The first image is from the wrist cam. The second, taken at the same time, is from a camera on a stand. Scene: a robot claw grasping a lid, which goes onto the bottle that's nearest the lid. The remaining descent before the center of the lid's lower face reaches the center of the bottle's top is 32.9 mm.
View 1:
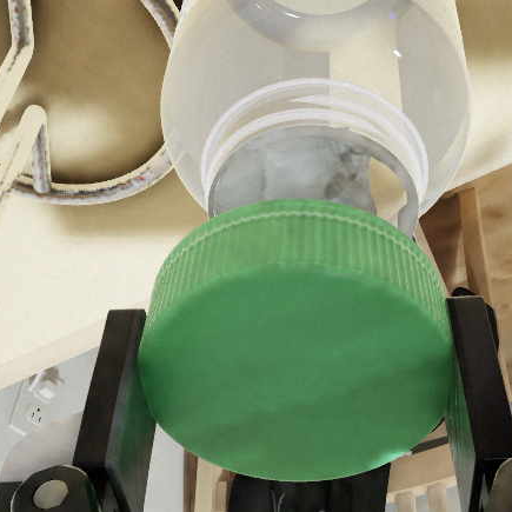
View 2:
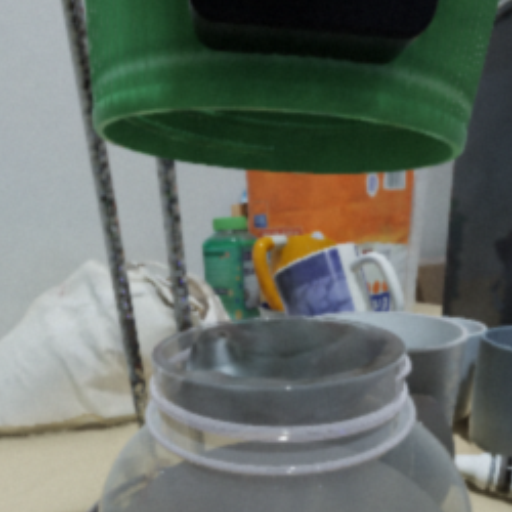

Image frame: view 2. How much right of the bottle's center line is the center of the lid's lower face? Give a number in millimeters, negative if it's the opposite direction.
+0.7
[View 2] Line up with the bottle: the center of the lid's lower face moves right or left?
Left
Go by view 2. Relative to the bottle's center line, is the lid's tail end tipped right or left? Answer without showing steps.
Right
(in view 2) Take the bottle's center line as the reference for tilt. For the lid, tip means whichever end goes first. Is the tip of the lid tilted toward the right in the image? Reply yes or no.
no
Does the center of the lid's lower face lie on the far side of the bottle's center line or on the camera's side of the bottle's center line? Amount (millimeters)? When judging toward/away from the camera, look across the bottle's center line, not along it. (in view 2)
2.4 mm to the far side
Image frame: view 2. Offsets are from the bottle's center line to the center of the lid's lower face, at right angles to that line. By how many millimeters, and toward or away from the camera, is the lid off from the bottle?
2.4 mm away from the camera.
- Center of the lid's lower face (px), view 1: (297, 320)
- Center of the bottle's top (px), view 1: (312, 214)
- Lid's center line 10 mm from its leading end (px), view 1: (296, 356)
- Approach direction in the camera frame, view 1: [0.03, -0.77, 0.64]
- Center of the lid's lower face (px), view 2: (275, 152)
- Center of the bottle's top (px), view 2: (275, 341)
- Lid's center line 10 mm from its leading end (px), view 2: (280, 81)
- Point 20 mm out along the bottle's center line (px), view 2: (272, 233)
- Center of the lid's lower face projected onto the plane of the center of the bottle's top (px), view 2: (278, 338)
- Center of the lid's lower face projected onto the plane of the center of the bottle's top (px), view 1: (302, 212)
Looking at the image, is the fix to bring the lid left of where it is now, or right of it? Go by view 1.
The fix is to bring it right.
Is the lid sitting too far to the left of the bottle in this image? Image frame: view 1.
Yes
